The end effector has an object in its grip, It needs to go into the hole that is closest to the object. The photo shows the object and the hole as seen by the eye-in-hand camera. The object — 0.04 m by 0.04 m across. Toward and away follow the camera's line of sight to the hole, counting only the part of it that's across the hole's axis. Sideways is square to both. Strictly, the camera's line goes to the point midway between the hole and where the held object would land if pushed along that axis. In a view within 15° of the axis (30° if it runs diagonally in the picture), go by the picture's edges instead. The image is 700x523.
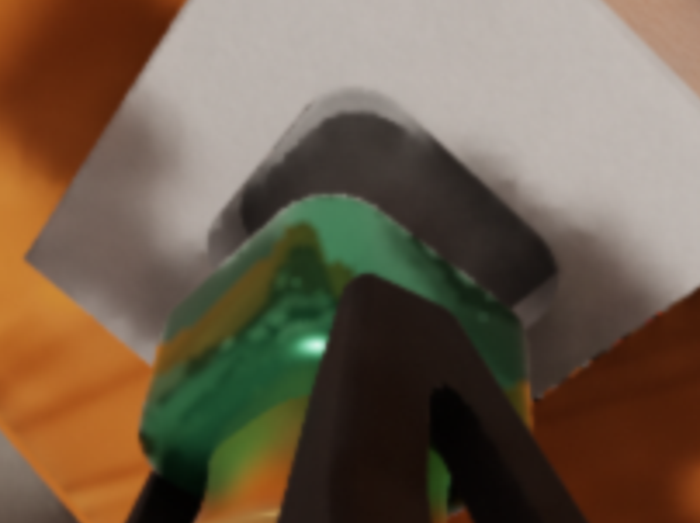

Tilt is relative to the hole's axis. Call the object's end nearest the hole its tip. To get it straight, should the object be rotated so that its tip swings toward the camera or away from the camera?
Away from the camera

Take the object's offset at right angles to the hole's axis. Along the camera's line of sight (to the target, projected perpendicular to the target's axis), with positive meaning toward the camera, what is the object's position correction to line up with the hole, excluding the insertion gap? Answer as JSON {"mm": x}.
{"mm": 5}

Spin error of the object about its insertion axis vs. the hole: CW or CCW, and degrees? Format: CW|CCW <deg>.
CW 6

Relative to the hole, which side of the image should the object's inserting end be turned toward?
Right

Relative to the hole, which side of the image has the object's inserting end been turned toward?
Left

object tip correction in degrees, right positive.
18
